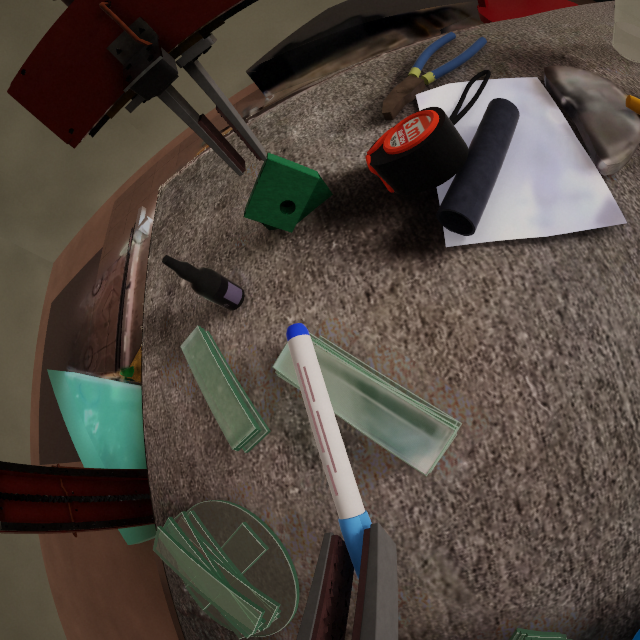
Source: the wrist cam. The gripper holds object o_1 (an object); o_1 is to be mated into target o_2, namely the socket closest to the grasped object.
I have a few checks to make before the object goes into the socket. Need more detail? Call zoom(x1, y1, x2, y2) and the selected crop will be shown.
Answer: zoom(200, 150, 490, 440)
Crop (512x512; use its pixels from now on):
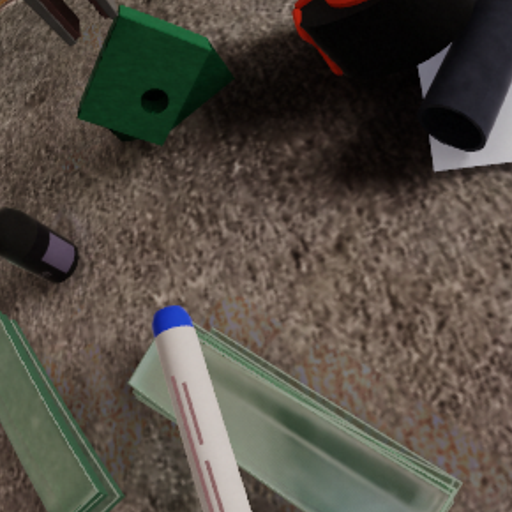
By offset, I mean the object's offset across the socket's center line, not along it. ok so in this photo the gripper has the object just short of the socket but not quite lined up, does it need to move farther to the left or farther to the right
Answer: farther to the right
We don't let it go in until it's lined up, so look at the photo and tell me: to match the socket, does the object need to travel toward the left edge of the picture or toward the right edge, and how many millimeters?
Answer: Toward the right edge, 2.7 mm
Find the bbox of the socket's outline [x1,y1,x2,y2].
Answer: [140, 88, 168, 113]
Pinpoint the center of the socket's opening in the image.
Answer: (154, 101)
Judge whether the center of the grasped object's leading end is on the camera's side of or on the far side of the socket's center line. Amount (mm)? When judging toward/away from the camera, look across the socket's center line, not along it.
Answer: 2.1 mm to the camera's side
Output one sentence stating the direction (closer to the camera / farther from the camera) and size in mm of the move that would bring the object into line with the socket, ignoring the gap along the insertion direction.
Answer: Move it 2.1 mm farther from the camera.
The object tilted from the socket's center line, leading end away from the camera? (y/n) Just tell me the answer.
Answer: No
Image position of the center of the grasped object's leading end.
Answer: (167, 307)
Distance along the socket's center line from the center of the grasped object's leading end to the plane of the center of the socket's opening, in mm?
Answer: 141.9 mm
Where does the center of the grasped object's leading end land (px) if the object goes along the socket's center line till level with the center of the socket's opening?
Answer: (148, 98)
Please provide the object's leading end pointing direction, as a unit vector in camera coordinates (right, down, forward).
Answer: [-0.28, -0.86, 0.42]
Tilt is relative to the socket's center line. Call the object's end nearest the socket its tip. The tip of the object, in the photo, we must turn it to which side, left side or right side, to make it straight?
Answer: right
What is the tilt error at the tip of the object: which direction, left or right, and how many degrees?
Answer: Left, 9°
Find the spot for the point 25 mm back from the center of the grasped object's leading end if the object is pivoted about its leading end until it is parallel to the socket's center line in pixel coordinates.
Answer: (174, 378)
